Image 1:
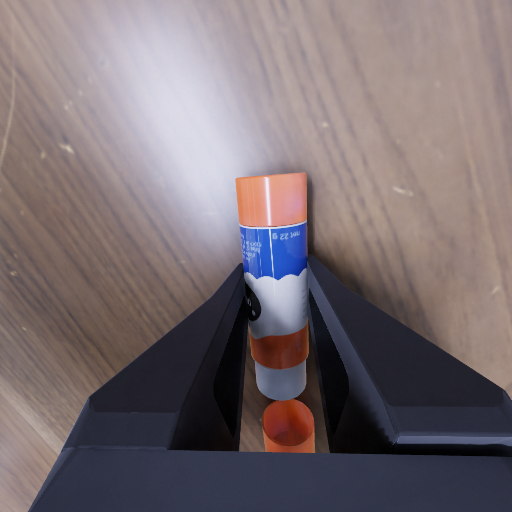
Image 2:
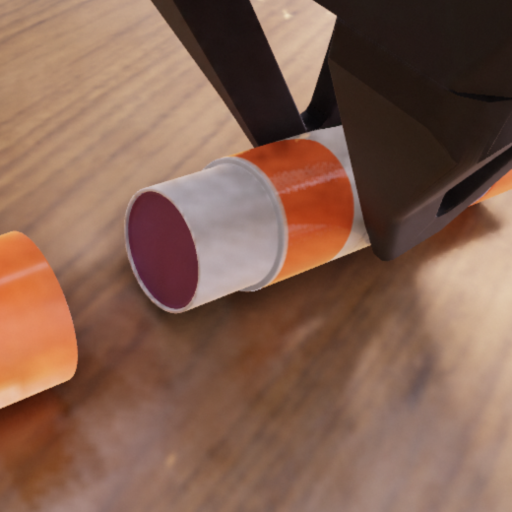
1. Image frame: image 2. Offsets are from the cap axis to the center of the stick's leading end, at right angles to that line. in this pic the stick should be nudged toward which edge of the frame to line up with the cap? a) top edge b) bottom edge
b
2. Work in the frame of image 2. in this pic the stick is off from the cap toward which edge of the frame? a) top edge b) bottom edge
a
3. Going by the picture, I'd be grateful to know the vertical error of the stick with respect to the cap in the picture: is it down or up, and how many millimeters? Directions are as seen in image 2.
Up, 2 mm
